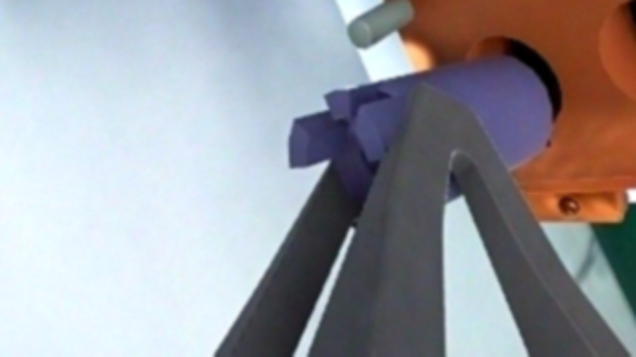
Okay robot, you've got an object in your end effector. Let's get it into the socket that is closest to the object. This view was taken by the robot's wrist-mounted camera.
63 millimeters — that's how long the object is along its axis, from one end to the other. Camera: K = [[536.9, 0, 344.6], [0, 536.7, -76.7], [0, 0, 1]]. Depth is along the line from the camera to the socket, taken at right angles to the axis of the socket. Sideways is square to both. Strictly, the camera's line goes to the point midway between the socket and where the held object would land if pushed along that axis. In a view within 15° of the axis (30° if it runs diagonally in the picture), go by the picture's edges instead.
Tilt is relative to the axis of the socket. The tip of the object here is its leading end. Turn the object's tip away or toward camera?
toward
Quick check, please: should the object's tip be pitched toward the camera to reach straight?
Yes
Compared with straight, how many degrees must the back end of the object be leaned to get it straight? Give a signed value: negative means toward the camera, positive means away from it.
+7°
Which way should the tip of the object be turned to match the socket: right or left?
Left
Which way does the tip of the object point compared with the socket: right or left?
Right
